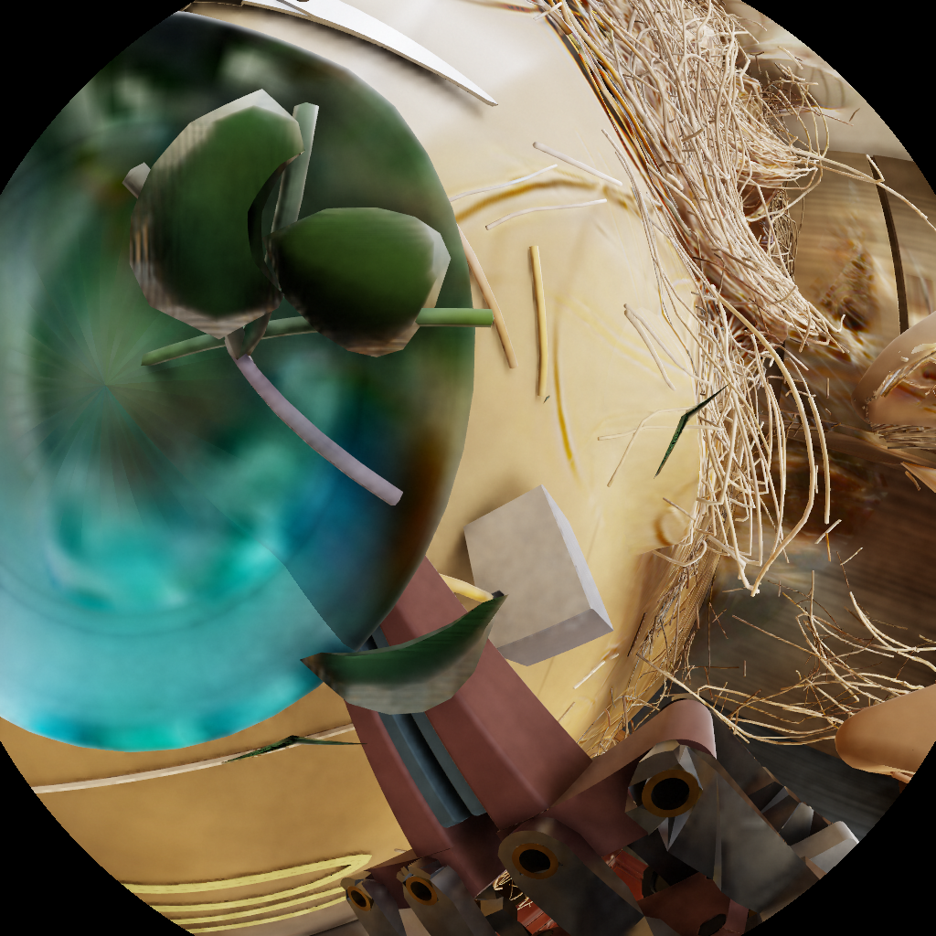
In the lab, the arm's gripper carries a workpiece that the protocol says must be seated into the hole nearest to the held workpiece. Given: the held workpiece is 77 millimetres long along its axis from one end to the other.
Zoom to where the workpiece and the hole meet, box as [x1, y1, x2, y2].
[420, 540, 520, 640]
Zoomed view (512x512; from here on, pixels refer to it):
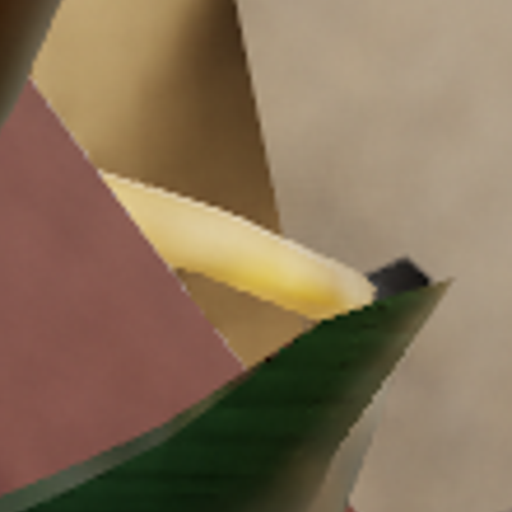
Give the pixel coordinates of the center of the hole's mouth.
(394, 299)
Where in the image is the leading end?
(351, 301)
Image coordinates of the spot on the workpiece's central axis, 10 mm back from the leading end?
(251, 261)
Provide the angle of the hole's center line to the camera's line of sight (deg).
34.3
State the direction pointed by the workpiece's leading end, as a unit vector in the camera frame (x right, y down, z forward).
[0.63, 0.48, 0.61]
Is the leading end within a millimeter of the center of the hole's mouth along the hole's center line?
yes
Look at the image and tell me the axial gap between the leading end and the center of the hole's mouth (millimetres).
0.4
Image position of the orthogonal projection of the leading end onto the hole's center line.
(391, 297)
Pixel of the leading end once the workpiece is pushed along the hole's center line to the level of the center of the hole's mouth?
(354, 303)
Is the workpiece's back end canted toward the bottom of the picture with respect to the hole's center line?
yes
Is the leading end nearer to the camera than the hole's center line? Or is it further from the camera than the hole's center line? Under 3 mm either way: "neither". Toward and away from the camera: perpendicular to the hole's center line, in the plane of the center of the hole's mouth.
neither
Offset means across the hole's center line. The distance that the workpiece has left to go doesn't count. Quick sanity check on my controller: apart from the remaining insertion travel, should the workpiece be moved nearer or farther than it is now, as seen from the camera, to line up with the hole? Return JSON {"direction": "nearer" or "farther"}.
{"direction": "nearer"}
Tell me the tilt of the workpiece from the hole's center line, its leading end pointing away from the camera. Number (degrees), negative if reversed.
-3.6
